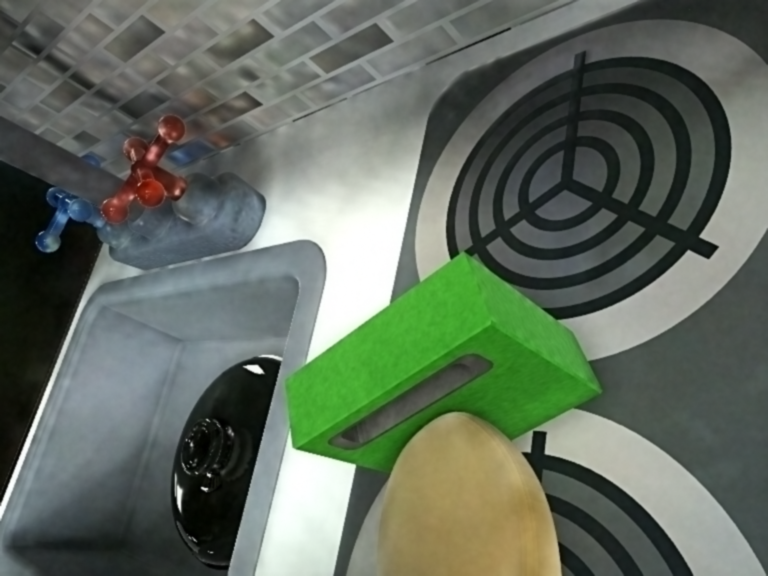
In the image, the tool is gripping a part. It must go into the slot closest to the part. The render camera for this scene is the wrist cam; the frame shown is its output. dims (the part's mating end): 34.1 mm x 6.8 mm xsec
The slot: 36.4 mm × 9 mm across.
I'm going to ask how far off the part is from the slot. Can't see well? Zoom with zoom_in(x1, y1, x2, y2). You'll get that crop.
zoom_in(260, 246, 590, 576)
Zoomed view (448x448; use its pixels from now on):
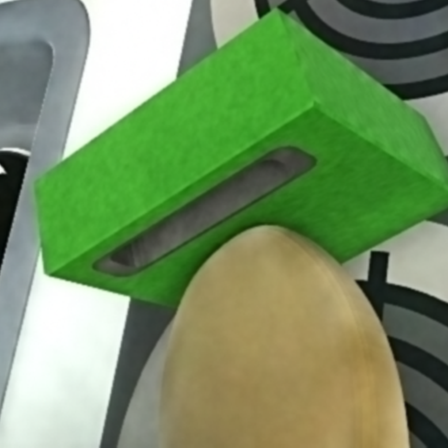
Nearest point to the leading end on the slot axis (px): (201, 224)

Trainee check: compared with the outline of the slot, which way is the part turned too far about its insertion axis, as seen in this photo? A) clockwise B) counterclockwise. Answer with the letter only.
B

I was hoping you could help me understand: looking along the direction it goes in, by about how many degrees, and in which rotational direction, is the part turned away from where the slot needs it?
7° counterclockwise
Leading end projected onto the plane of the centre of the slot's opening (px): (228, 239)

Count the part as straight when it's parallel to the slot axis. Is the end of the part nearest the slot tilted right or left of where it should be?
right

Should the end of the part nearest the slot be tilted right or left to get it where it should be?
left
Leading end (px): (230, 246)
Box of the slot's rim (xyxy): [104, 155, 301, 269]
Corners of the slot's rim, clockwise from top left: (104, 259), (269, 155), (301, 172), (139, 269)

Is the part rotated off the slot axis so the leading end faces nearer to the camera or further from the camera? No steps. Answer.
Further

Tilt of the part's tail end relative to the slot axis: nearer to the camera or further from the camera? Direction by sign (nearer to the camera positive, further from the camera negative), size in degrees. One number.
9
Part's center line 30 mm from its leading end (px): (272, 413)
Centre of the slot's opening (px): (199, 217)

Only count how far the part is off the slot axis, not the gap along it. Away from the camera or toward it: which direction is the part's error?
Away from the camera.
